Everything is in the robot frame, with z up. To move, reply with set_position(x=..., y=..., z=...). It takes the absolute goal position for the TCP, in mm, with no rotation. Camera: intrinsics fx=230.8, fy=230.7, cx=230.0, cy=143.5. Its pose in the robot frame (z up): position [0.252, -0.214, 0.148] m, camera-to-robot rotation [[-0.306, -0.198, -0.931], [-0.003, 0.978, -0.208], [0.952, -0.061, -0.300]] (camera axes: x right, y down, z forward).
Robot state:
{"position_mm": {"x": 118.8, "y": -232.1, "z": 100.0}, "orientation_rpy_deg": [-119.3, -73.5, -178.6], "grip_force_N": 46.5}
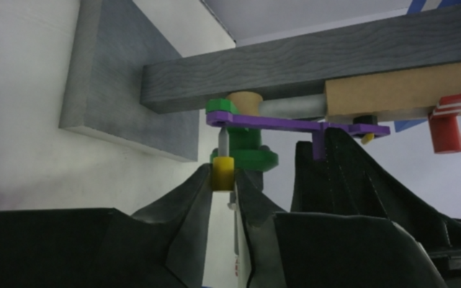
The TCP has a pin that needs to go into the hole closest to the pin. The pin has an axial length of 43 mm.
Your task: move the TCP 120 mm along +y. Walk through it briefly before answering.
Now at {"x": 118.8, "y": -232.1, "z": 100.0}
Move by {"x": 0.0, "y": 120.0, "z": 0.0}
x: 118.8 + 0.0 = 118.8
y: -232.1 + 120.0 = -112.1
z: 100.0 + 0.0 = 100.0
=> set_position(x=118.8, y=-112.1, z=100.0)
